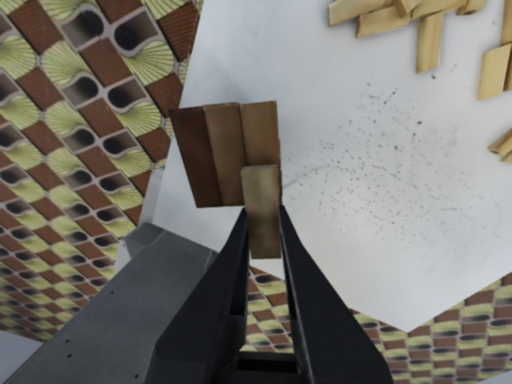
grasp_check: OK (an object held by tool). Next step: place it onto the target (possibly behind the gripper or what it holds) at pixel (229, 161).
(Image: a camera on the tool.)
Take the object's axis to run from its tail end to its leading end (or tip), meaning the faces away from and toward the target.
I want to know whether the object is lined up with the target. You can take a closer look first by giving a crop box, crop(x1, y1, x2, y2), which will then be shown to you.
crop(120, 70, 380, 330)
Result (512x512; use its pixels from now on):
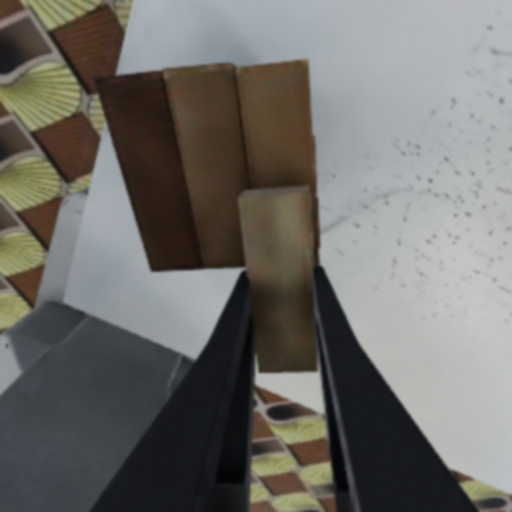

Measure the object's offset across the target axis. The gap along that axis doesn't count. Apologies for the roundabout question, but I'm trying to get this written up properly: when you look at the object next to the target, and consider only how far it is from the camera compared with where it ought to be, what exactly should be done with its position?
Move it closer to the camera

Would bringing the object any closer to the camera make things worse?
No

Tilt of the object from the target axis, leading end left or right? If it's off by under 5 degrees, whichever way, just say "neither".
neither

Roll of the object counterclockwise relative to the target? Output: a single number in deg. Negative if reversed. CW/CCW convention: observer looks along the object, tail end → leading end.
-1

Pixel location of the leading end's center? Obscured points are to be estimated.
[283, 276]

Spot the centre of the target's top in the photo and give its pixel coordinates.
[216, 179]

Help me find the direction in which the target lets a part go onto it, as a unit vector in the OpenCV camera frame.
[0.06, -0.39, 0.92]

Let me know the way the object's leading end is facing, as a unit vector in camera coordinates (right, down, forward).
[0.07, -0.33, 0.94]

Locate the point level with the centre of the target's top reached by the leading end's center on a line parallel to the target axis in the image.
[283, 269]

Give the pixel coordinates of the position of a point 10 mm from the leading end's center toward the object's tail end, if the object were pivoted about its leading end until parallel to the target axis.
[282, 291]
